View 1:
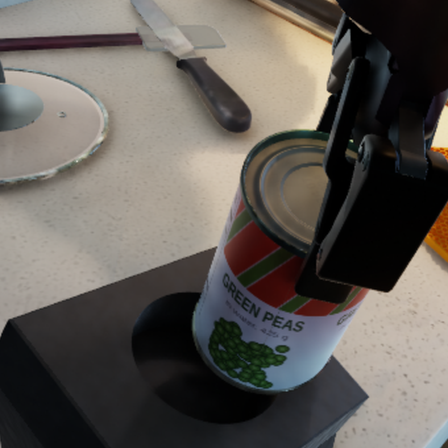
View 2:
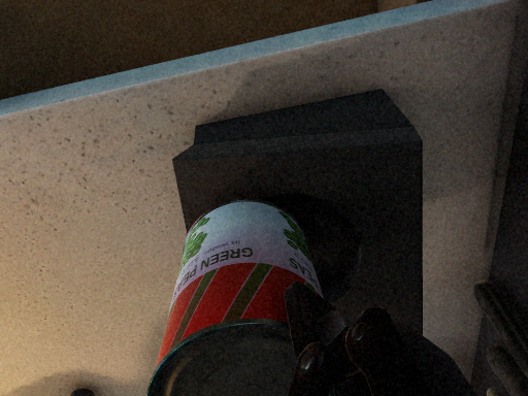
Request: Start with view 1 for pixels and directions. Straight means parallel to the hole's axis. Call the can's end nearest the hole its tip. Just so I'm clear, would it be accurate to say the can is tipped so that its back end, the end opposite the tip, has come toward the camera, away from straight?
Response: Yes

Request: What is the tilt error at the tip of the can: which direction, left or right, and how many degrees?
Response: Right, 7.2°

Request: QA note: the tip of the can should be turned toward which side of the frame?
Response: Left

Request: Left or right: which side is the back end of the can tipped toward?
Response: Left

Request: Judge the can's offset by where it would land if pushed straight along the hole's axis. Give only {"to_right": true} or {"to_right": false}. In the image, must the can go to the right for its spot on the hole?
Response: {"to_right": false}

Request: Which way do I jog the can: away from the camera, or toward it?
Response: toward

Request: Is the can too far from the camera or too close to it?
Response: Too far from the camera, by 23 mm.

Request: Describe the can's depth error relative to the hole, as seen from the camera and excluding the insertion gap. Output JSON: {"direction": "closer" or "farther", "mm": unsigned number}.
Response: {"direction": "farther", "mm": 23}
